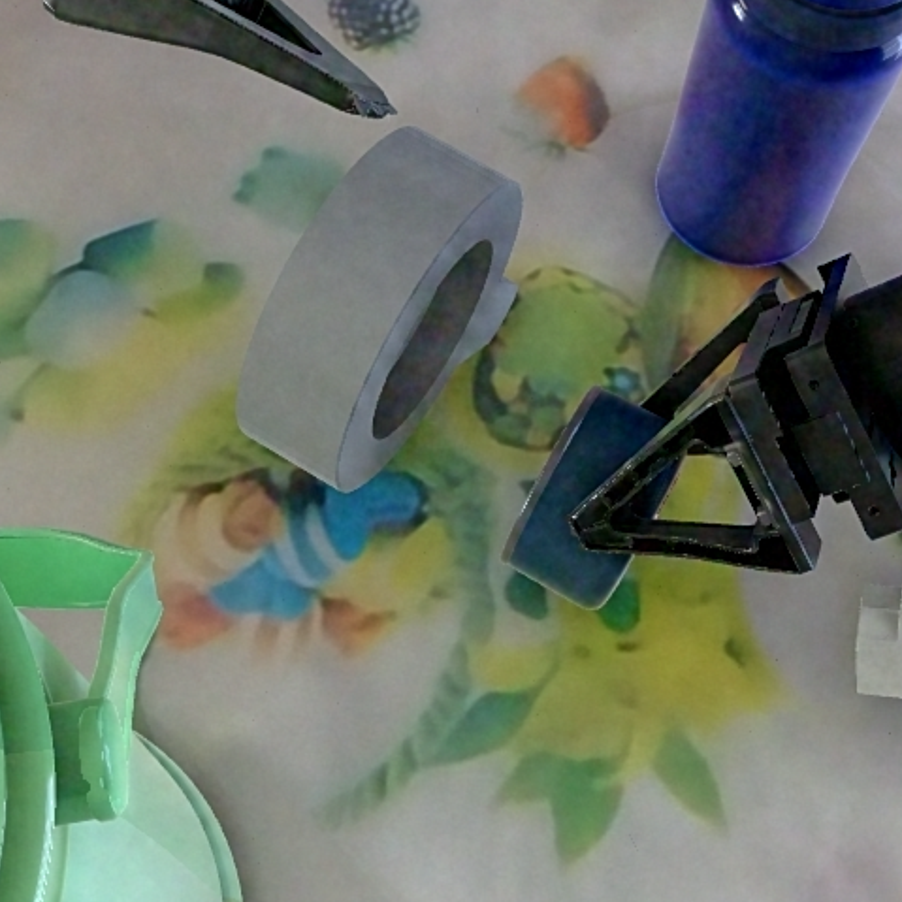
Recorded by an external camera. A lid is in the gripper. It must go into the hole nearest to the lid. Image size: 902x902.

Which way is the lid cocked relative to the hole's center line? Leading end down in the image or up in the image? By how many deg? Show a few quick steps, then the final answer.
Leading end at (546, 471)
10 mm back along its center line: (571, 485)
If it were straight, that would be at (571, 486)
The difference has a component of 0.8 px up in the image
At about 2.86 px/mm, that's 0.8 / 2.86 = 0.3 mm
Its rear end leans asin(0.3 / 10) = 2° that way, so its leading end points down in the image
Answer: down, 2 deg
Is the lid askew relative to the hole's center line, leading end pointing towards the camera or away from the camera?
towards
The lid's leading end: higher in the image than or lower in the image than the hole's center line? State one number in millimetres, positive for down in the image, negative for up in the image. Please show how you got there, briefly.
Leading end at (546, 471), hole at (433, 341)
Gap along the axis ≈ 50.5 mm
Pushed straight in, it lands at (423, 400)
Its miss has a component of 56.1 px down in the image
Scale that way ≈ 2.92 px/mm
Offset = 56.1 / 2.92 = 19.2 mm
Answer: 19.2
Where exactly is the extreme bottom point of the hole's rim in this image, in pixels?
(376, 439)
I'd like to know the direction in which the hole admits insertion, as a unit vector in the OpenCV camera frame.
[-0.85, -0.50, 0.14]
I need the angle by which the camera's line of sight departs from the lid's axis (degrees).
87 deg
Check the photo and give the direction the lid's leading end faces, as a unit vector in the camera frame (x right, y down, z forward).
[-0.87, -0.48, 0.09]
